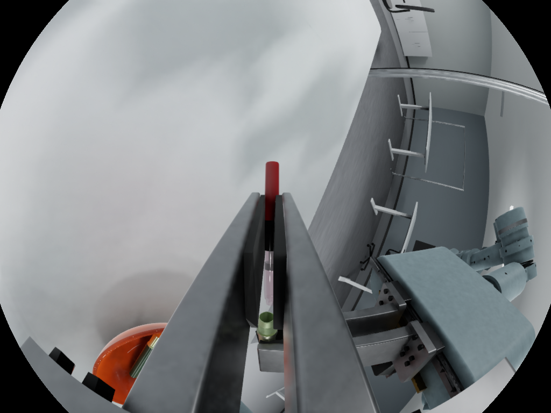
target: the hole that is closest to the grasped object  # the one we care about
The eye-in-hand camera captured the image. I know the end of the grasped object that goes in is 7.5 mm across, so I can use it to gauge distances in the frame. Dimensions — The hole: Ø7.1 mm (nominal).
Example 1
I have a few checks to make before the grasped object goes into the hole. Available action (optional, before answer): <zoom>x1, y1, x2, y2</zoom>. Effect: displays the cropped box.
<zoom>220, 240, 320, 340</zoom>
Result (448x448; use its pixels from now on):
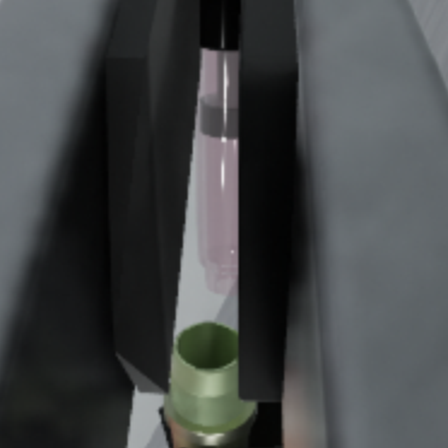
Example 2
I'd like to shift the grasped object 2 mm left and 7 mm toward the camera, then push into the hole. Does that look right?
Not yet. Tilt the grasped object's tail end 16.1 degrees toward the camera, pivoting on its leading end. Then make that move, and push it straight in.
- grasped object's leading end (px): [228, 284]
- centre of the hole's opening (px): [208, 345]
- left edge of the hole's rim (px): [176, 345]
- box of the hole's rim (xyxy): [177, 323, 240, 369]
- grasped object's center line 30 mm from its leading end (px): [229, 38]
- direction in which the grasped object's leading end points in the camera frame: [-0.01, 1.00, 0.03]
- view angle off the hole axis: 40.6 degrees
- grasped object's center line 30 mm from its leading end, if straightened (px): [230, 70]
